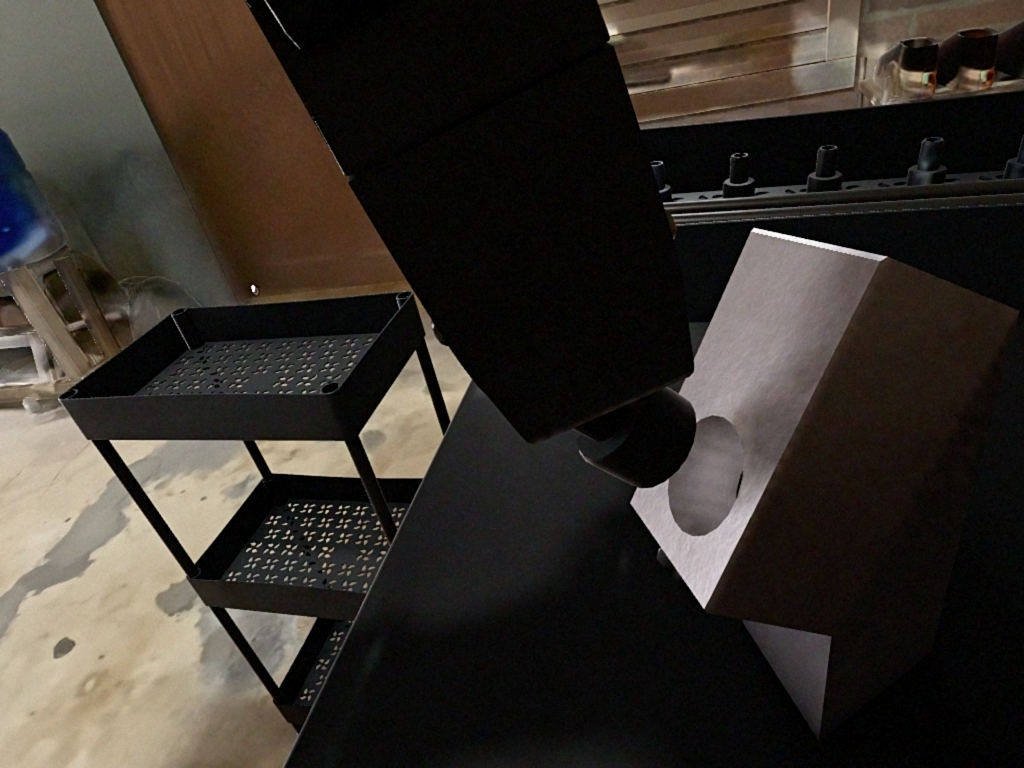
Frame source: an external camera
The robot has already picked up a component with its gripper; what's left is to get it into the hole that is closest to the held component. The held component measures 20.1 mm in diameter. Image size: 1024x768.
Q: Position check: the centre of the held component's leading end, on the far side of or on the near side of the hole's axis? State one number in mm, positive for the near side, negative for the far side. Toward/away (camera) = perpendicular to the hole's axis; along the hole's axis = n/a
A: +3
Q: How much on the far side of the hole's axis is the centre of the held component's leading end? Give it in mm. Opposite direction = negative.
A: -3
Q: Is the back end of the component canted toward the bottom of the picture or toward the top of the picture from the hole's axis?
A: up
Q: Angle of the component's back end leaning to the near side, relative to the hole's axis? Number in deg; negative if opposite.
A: +9
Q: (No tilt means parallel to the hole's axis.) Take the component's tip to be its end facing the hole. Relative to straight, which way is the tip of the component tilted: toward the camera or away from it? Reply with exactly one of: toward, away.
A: away
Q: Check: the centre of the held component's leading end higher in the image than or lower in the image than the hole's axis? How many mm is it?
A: 4 mm higher
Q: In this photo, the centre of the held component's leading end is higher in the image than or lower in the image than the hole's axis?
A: higher
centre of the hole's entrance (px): (702, 474)
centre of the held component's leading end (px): (660, 442)
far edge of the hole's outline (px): (670, 465)
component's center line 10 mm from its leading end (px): (623, 421)
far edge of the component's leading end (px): (630, 433)
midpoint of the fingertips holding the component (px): (593, 380)
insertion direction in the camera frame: [0.93, 0.26, 0.28]
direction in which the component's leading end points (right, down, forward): [0.80, 0.43, 0.41]
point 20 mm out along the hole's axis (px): (618, 453)
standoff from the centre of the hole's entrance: 13 mm
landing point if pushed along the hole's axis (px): (715, 457)
